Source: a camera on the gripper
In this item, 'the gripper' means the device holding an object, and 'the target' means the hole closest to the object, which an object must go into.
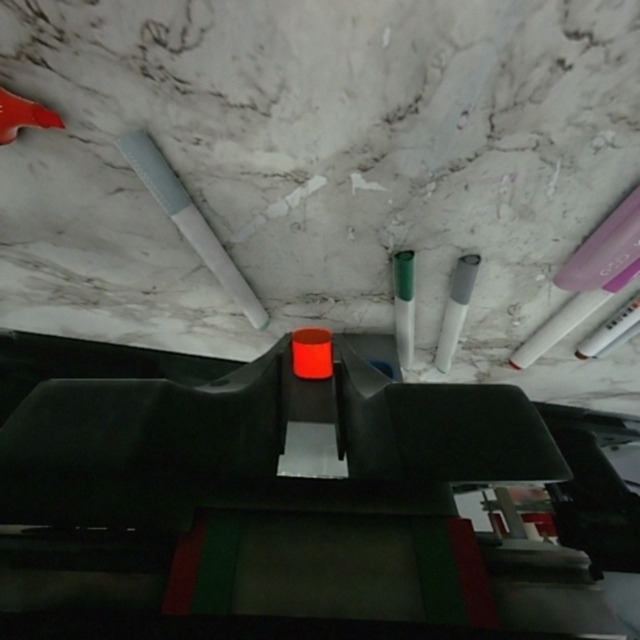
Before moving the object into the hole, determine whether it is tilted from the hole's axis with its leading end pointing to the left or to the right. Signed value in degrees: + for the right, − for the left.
-1
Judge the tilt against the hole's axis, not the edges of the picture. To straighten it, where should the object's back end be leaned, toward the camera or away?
It should be leaned toward the camera.
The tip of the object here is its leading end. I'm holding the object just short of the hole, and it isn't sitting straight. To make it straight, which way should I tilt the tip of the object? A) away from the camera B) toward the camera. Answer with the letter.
A
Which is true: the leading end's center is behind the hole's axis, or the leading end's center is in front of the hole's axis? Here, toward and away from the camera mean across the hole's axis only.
in front
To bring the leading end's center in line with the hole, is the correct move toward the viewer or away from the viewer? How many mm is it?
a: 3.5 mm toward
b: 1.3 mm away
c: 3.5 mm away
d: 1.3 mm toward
c
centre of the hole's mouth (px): (313, 370)
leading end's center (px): (314, 367)
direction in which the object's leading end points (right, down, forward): [0.03, 0.76, 0.65]
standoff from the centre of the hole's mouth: 8.7 mm
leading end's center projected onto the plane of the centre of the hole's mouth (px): (314, 374)
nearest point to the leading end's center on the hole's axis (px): (313, 363)
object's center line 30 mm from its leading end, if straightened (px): (311, 341)
